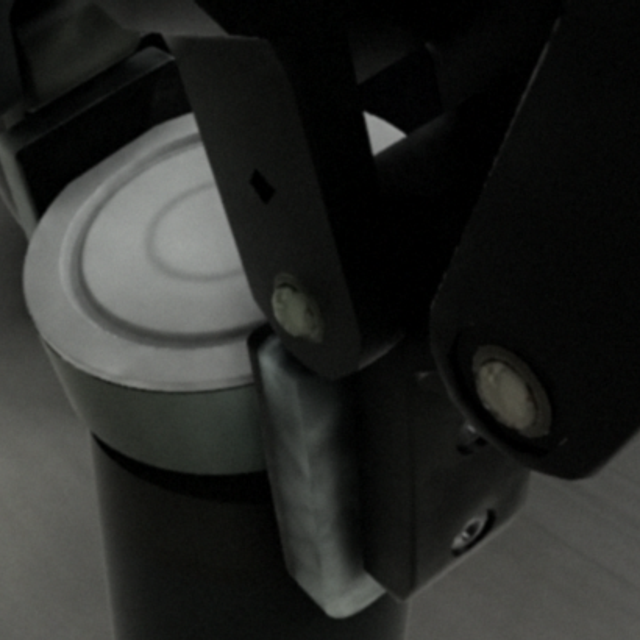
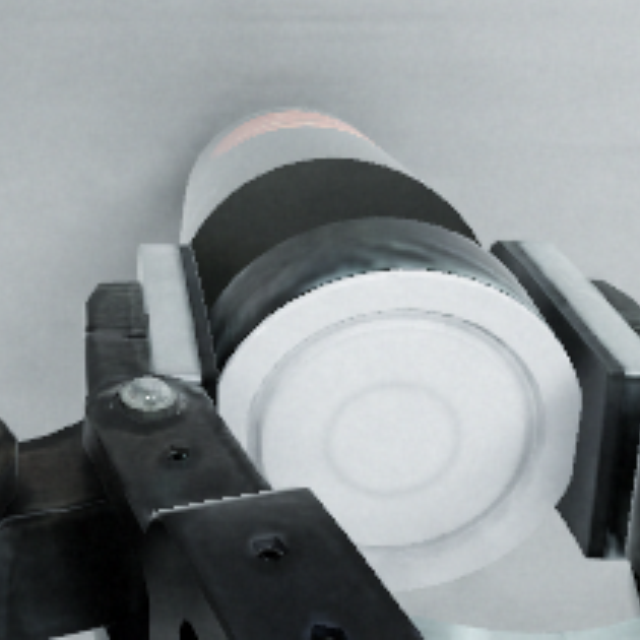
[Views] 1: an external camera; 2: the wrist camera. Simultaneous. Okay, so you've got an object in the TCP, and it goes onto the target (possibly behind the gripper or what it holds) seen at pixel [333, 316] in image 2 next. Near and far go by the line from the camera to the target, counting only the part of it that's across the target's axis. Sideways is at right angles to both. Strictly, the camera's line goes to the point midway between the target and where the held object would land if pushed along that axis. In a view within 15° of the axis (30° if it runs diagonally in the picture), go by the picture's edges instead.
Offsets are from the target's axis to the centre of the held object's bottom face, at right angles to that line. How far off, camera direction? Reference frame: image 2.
4.4 mm too far from the camera.

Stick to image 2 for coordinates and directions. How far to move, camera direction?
4.4 mm toward the camera.

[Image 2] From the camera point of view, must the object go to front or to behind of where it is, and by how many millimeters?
To front, 4.4 mm

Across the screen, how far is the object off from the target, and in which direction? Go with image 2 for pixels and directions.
0.8 mm to the right

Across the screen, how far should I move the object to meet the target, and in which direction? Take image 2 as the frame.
0.8 mm to the left

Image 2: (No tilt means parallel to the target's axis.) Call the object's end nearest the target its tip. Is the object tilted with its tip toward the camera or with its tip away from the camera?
It's tilted 18° with its tip toward the camera.

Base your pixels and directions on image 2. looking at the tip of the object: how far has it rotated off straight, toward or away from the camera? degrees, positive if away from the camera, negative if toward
-18°

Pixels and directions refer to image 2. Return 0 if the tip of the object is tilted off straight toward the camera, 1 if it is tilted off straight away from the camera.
0
